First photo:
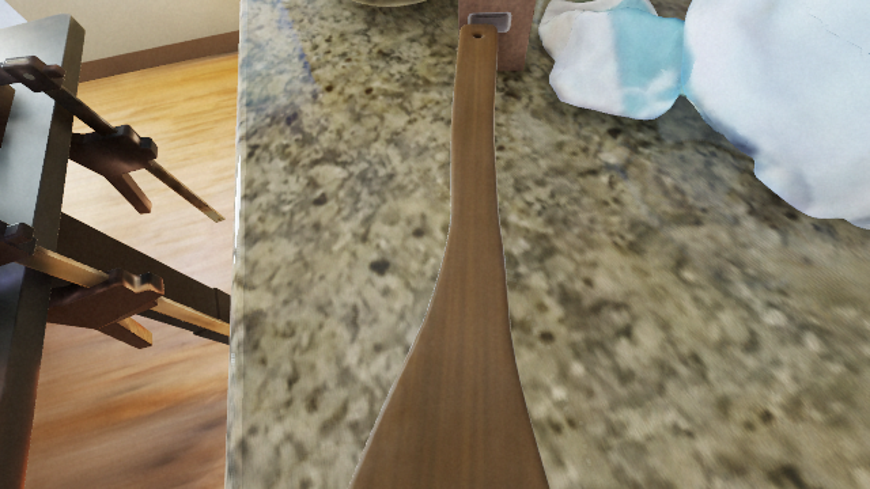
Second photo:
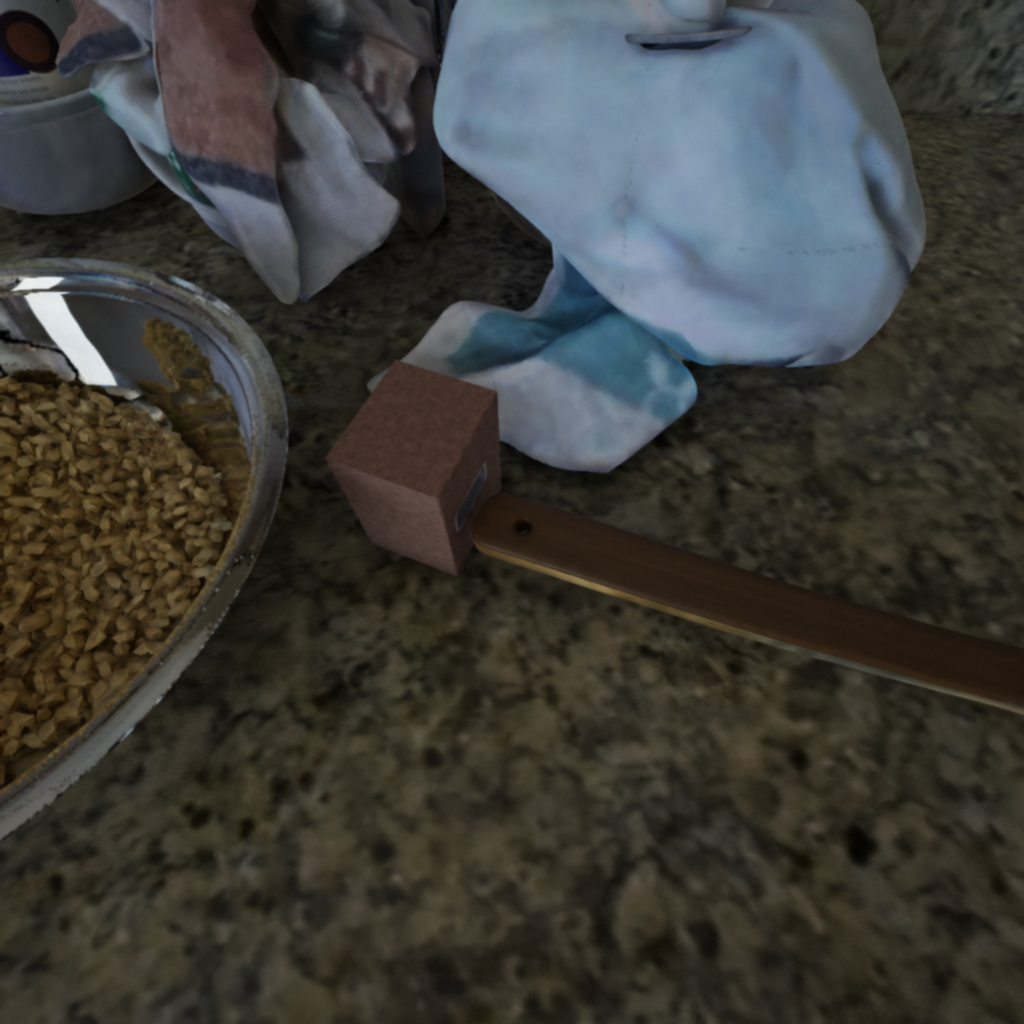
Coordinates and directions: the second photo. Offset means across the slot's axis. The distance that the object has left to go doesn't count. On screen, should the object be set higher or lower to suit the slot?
higher

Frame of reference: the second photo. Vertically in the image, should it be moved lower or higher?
Higher

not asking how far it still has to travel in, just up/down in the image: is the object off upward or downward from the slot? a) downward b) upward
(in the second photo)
a

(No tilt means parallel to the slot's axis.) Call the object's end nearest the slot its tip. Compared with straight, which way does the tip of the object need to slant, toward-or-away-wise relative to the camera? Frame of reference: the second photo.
Toward the camera

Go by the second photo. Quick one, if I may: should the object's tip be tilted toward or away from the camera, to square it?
Toward

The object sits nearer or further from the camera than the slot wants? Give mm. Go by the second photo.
Nearer, 2.0 mm.

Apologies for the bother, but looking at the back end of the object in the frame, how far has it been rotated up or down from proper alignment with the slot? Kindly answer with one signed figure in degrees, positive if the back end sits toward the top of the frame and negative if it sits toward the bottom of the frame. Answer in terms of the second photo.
+2°
